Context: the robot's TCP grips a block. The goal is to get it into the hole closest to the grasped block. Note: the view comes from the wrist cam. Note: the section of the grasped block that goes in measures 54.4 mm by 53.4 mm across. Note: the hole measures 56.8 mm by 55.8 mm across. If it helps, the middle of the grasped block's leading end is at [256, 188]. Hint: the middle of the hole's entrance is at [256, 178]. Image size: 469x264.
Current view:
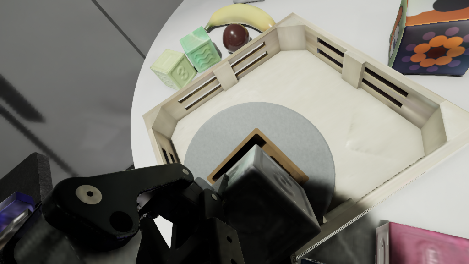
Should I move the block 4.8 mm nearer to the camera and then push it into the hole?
Not yet. Swing the block's rear end 2° to the right and 2° nearer to the camera, pivoting on its leading end. Then make that move, and push it straight in.
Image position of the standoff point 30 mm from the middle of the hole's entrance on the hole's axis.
[256, 192]
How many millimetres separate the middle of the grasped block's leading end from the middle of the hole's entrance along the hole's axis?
Hard to tell at this size: probably 1 to 21 mm. A closer look would help.
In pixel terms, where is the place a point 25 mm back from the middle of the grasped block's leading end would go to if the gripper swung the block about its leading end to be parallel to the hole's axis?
[256, 202]
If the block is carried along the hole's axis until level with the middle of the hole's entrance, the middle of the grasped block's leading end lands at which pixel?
[256, 183]
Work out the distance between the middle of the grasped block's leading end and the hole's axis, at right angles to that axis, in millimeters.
4.8
